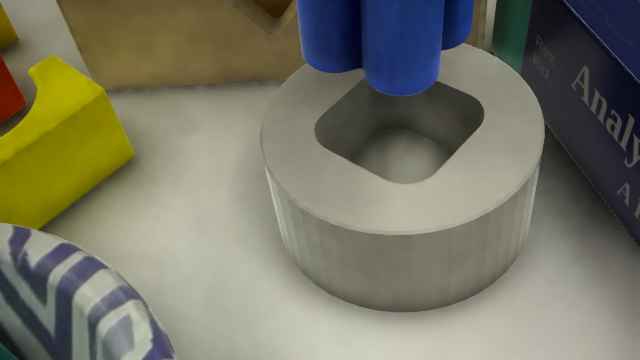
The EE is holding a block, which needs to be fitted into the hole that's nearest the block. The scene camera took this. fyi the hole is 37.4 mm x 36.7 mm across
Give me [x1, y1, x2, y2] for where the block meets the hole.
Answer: [240, 0, 550, 310]
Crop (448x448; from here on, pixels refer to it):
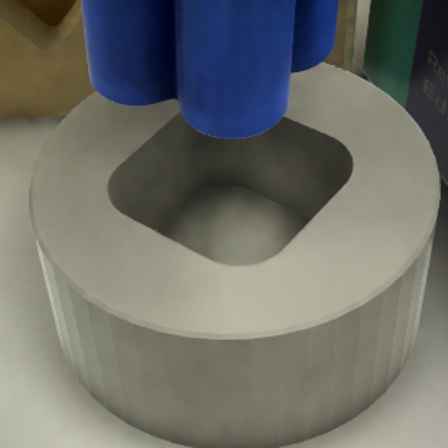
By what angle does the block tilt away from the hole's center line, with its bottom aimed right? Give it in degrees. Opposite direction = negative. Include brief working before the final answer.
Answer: Bottom at (212, 57)
10 mm back along its center line: (212, 9)
If it were straight, that would be at (210, 9)
The difference has a component of 2.1 px right
At about 6.0 px/mm, that's 2.1 / 6.0 = 0.4 mm
Its top leans asin(0.4 / 10) = 2° that way, so its bottom points left
Final answer: -2
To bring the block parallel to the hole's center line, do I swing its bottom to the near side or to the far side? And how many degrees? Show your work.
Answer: Bottom at (212, 57)
10 mm back along its center line: (212, 9)
If it were straight, that would be at (210, 9)
The difference has a component of 0.5 px to the near side
At about 3.56 px/mm, that's 0.5 / 3.56 = 0.1 mm
Its top leans asin(0.1 / 10) = 1° that way, so its bottom points to the far side
Final answer: 1 degree to the near side
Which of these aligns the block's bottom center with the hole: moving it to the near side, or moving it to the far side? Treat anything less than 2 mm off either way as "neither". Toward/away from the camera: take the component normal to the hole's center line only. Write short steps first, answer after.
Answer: Bottom at (212, 57), hole at (229, 174)
Gap along the axis ≈ 19.3 mm
Pushed straight in, it lands at (216, 139)
Its miss has a component of 36.1 px to the far side
Scale that way ≈ 3.72 px/mm
Offset = 36.1 / 3.72 = 9.7 mm
Final answer: Near side
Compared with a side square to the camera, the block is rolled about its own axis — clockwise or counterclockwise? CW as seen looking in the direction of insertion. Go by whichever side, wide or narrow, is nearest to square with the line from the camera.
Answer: Clockwise
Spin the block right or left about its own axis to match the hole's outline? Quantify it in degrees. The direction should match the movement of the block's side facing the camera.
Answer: 8 degrees left
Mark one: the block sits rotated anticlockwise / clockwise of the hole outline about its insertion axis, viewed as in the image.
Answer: anticlockwise
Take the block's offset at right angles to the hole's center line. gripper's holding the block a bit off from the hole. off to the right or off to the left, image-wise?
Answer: to the left
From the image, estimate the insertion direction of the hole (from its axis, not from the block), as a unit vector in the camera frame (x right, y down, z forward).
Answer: [0.11, 0.66, 0.74]
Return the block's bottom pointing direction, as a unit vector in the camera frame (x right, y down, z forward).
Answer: [0.07, 0.65, 0.76]
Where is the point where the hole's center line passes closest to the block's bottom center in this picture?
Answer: (226, 92)
